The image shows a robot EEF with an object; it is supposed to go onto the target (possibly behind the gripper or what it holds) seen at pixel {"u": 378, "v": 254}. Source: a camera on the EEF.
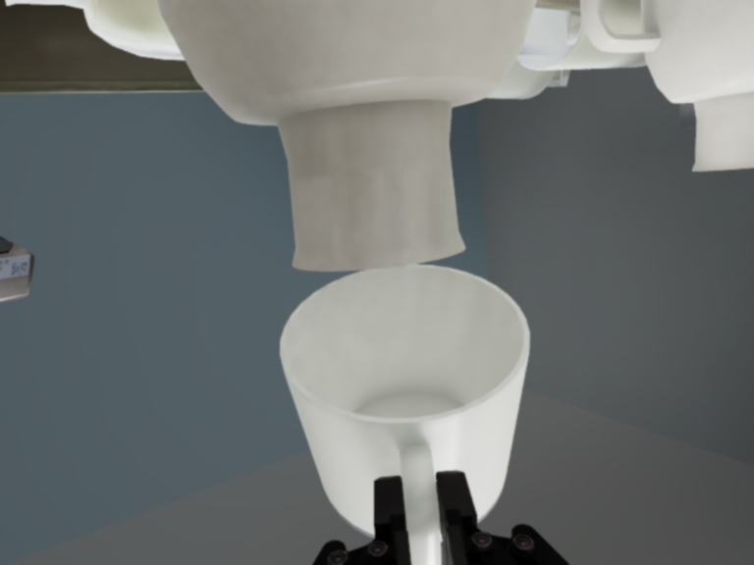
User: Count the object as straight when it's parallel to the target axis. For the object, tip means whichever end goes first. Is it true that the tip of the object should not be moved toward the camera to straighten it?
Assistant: Yes
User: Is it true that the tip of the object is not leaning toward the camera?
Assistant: No
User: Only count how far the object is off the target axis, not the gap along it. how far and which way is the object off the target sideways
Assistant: 6.1 mm right
